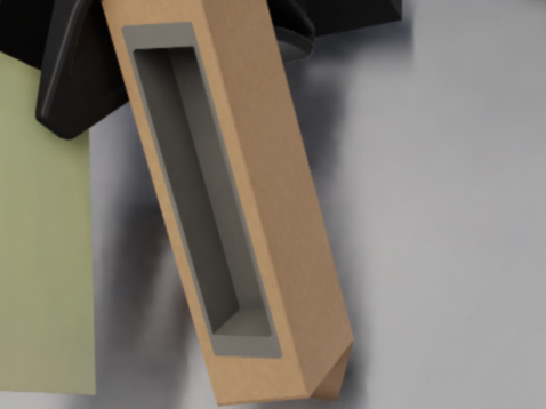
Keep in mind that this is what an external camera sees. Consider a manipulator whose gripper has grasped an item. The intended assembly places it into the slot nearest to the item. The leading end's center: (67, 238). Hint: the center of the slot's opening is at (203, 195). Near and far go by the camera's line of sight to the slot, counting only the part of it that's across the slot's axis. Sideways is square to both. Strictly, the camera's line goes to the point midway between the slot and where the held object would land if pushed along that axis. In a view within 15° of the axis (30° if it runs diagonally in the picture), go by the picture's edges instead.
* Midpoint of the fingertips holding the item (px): (22, 135)
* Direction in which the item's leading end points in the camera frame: [0.38, 0.17, 0.91]
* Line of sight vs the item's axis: 37°
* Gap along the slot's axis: 17.3 mm
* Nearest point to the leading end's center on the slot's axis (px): (171, 217)
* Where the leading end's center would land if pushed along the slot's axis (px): (103, 216)
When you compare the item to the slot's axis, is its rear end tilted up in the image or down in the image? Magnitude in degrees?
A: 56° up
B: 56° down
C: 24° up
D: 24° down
C
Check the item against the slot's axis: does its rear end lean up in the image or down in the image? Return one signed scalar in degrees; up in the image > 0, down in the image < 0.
24
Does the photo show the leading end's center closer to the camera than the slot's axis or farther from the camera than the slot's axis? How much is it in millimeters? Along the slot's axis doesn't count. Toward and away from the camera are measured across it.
Farther, 27.8 mm
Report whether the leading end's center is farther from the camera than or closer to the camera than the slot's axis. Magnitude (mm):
Farther, 27.8 mm
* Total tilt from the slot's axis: 26°
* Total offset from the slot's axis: 29.2 mm
